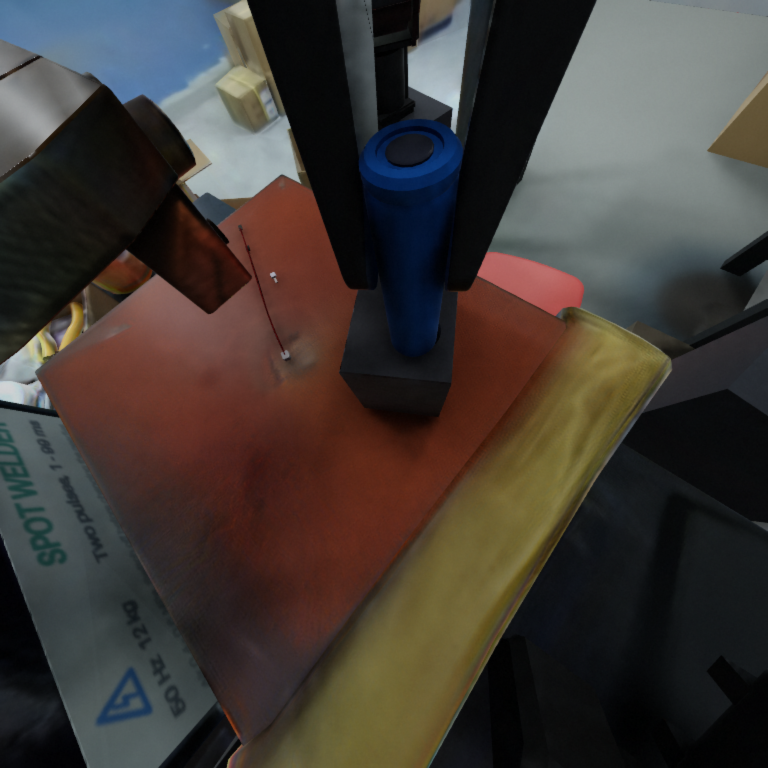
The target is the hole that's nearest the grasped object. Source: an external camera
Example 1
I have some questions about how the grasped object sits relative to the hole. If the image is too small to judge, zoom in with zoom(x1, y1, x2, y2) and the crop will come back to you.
zoom(300, 170, 540, 410)
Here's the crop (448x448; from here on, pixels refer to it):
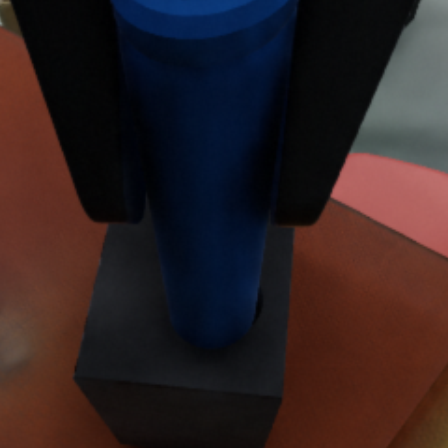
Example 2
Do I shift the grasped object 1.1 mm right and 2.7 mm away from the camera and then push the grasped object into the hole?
Yes. It's already straight, so go ahead.
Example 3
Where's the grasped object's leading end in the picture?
[211, 313]
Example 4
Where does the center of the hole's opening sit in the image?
[218, 299]
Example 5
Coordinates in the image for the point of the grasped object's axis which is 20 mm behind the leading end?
[210, 234]
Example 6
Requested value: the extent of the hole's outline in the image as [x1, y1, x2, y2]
[175, 262, 263, 338]
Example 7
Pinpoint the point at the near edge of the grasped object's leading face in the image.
[211, 351]
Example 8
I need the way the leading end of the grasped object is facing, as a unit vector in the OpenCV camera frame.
[0.12, 0.34, 0.93]
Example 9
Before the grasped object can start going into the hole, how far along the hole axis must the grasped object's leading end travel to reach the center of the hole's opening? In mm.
0.2 mm
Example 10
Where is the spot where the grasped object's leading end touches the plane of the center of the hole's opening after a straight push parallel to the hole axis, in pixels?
[211, 313]
